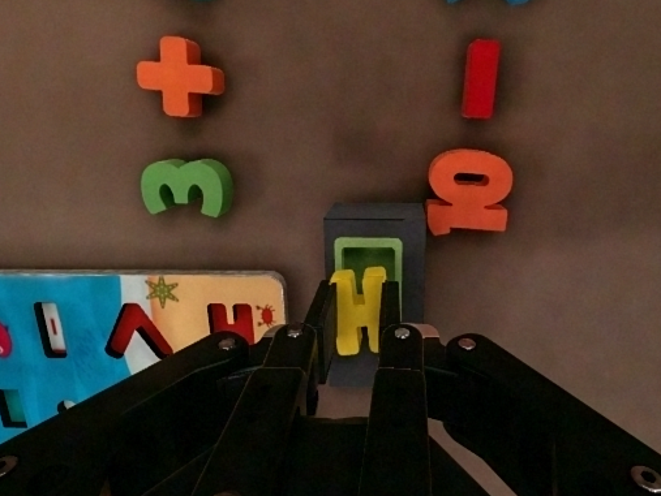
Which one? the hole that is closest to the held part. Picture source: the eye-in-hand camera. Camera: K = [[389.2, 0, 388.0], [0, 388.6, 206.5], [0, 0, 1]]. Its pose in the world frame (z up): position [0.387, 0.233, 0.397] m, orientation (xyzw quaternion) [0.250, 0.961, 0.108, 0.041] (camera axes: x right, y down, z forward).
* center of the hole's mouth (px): (368, 282)
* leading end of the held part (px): (363, 304)
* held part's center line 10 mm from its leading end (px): (361, 313)
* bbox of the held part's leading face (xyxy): [333, 265, 392, 341]
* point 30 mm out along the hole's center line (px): (362, 317)
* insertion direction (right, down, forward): [0.02, -0.23, 0.97]
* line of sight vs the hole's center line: 25°
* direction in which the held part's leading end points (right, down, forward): [0.02, -0.13, 0.99]
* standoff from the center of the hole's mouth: 3.6 mm
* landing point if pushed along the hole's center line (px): (364, 300)
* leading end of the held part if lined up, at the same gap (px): (367, 286)

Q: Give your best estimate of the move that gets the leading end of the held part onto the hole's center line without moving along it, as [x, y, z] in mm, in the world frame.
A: [-5.9, -6.2, 0.0]

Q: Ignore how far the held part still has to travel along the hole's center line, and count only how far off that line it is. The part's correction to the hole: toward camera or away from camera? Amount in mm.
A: Toward camera, 8.5 mm.

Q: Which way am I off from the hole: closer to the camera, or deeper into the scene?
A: Deeper into the scene.

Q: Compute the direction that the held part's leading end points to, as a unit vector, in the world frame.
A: [0.05, 0.09, -0.99]

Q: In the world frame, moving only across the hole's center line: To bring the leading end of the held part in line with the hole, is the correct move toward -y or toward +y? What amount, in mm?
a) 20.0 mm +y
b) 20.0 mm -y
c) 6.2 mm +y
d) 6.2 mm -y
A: d

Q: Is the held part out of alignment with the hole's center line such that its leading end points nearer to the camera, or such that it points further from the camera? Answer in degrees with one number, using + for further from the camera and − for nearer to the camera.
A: +6

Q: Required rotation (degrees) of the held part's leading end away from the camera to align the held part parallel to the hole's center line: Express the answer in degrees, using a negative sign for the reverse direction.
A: -6

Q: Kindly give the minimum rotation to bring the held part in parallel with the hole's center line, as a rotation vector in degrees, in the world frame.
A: [-5, 3, 0]

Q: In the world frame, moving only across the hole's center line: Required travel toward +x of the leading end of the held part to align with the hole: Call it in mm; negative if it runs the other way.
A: -5.9

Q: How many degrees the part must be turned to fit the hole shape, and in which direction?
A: 6° clockwise
